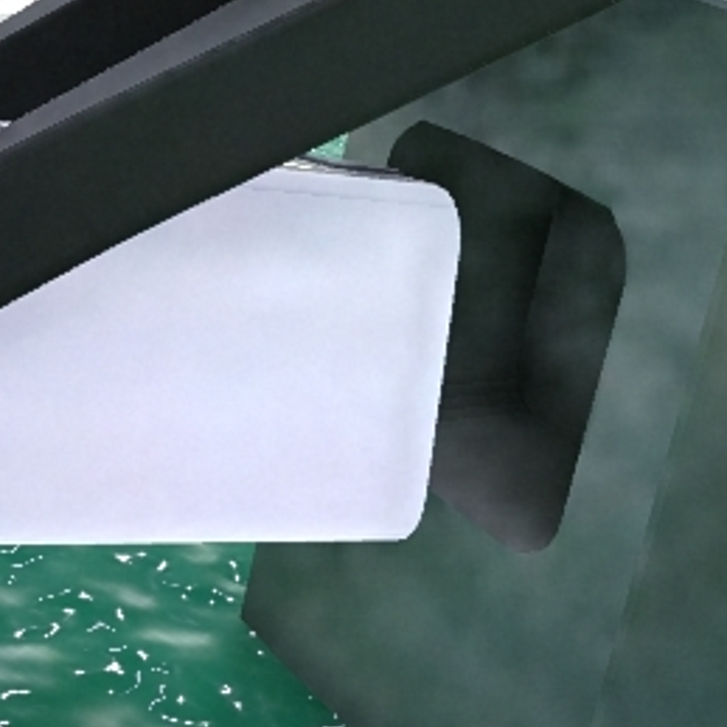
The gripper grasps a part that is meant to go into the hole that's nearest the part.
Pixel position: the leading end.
(363, 334)

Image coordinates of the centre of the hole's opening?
(468, 326)

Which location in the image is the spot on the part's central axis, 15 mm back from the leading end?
(209, 326)

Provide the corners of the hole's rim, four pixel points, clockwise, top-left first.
(399, 103), (642, 218), (546, 577), (328, 414)

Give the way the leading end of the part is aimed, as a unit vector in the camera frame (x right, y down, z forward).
[0.88, 0.10, 0.46]

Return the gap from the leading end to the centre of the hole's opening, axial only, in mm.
6.9 mm

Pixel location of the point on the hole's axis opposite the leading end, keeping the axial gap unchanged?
(410, 329)

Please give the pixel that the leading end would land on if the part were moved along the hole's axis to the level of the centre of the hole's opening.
(420, 331)

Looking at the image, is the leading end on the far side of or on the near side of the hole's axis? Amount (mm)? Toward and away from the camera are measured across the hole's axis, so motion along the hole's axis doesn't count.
far side, 6.7 mm

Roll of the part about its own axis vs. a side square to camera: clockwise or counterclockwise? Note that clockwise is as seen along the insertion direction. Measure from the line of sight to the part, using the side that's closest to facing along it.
clockwise

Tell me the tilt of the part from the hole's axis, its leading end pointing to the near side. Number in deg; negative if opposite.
+12

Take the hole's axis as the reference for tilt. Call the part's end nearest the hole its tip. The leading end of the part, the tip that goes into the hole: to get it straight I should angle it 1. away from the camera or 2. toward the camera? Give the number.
1

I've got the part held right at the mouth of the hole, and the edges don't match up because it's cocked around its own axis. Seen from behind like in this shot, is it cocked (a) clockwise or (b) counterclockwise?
b

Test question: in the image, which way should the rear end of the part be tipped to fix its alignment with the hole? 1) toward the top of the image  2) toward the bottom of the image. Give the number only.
2

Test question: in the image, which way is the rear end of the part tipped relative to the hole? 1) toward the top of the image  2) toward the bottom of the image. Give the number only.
1
